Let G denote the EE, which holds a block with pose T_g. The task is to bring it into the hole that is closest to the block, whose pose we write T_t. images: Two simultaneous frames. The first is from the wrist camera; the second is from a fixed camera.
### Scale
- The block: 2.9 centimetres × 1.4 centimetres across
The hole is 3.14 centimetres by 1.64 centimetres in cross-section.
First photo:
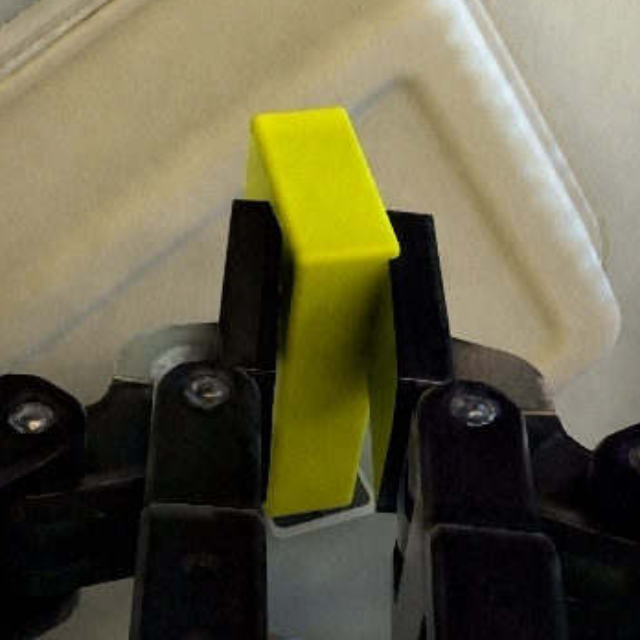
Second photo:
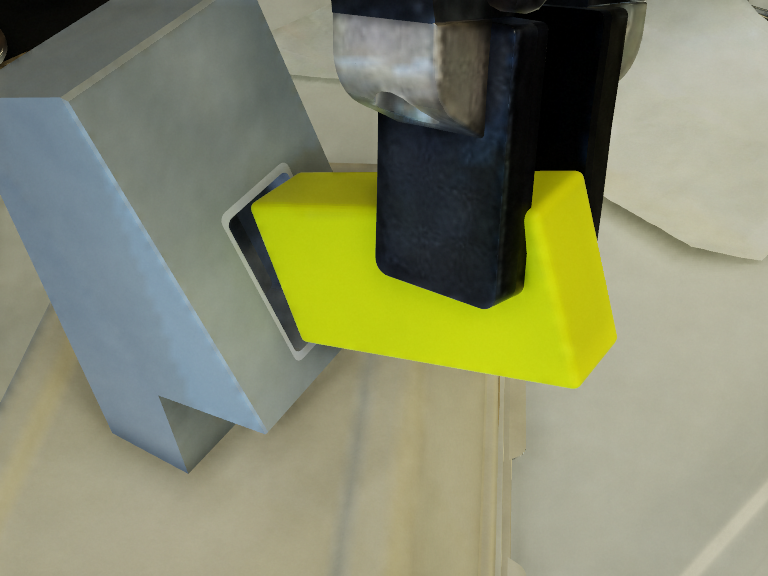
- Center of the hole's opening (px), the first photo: (288, 441)
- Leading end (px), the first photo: (288, 439)
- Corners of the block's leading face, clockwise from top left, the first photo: (228, 375), (308, 364), (352, 508), (265, 521)
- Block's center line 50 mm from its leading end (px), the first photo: (316, 221)
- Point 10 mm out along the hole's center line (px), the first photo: (293, 401)
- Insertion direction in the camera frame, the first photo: [-0.07, 0.76, 0.65]
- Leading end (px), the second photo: (300, 257)
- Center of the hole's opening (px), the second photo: (291, 264)
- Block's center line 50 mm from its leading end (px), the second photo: (531, 278)
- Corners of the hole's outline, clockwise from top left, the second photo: (226, 222), (285, 169), (347, 299), (297, 354)
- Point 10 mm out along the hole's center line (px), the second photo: (329, 271)
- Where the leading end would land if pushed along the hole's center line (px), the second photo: (291, 256)
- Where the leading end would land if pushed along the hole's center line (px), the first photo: (287, 448)
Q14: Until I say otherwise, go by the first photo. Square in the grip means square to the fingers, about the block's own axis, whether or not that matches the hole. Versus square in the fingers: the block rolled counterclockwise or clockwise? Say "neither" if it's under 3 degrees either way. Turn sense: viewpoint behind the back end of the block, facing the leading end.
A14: Counterclockwise
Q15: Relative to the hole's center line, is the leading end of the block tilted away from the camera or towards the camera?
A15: Away
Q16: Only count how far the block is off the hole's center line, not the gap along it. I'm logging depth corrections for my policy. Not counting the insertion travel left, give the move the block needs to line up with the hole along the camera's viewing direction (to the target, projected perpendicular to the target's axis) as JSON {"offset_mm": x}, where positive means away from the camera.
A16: {"offset_mm": 1.5}
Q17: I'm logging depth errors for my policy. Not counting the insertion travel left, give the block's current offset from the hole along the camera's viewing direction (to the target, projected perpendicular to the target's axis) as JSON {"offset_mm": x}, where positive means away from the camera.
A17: {"offset_mm": -1.5}
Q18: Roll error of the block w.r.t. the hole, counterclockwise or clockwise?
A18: Clockwise
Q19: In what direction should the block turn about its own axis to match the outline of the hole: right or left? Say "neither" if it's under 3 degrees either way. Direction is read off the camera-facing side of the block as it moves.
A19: Right
